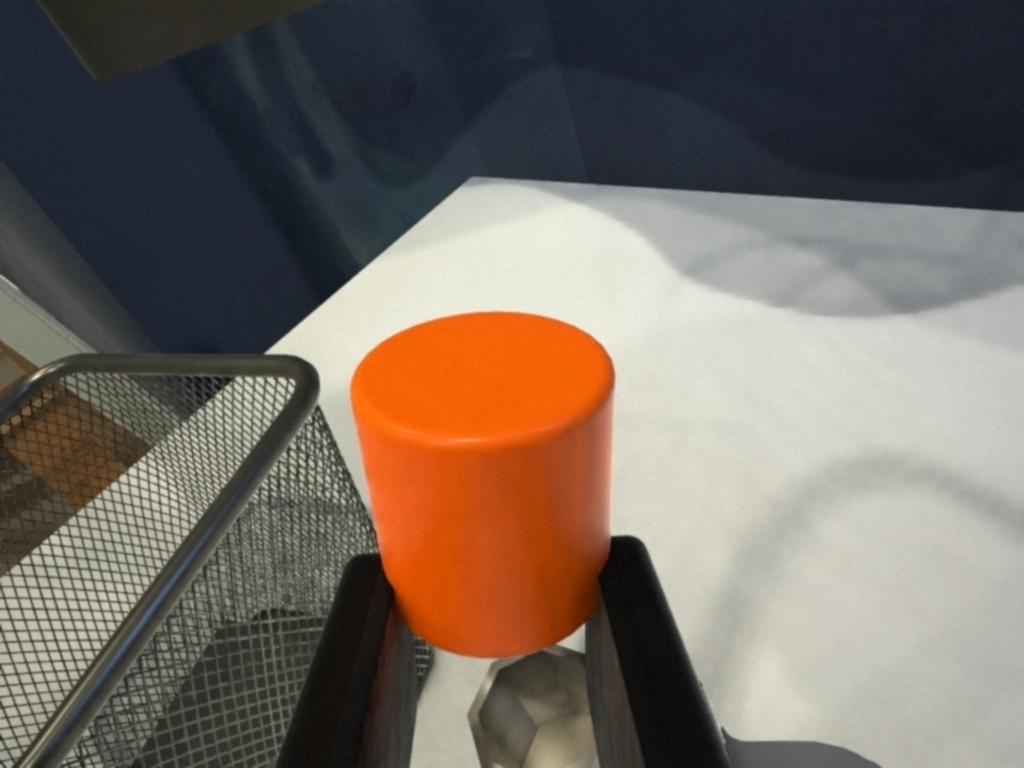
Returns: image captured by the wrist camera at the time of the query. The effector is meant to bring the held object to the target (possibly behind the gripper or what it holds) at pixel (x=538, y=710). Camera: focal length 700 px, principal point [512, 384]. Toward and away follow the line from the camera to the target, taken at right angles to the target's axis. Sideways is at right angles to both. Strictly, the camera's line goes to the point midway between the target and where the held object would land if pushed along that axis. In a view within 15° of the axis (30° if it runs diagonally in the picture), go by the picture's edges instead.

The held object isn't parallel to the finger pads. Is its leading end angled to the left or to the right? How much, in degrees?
right, 1 degree
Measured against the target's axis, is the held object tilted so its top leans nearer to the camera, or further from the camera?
further
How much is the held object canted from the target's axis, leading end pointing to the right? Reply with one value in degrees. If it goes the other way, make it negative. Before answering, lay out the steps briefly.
Leading end at [498, 570]
20 mm back along its center line: [486, 421]
If it were straight, that would be at [433, 455]
The difference has a component of 64.4 px to the right
At about 10.57 px/mm, that's 64.4 / 10.57 = 6.1 mm
Its top leans asin(6.1 / 20) = 18° that way, so its leading end points to the left
Answer: -18
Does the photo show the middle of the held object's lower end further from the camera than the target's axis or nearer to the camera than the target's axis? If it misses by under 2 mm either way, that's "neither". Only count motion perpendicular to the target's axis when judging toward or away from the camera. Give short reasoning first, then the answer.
Leading end at [498, 570], target at [538, 710]
Gap along the axis ≈ 23.6 mm
Pushed straight on, it lands at [552, 666]
Its miss has a component of 28.0 px further from the camera
Scale that way ≈ 7.27 px/mm
Offset = 28.0 / 7.27 = 3.9 mm
Answer: further
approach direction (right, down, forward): [0.29, 0.71, 0.64]
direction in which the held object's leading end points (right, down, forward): [0.05, 0.86, 0.51]
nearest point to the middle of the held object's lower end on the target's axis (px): [478, 619]
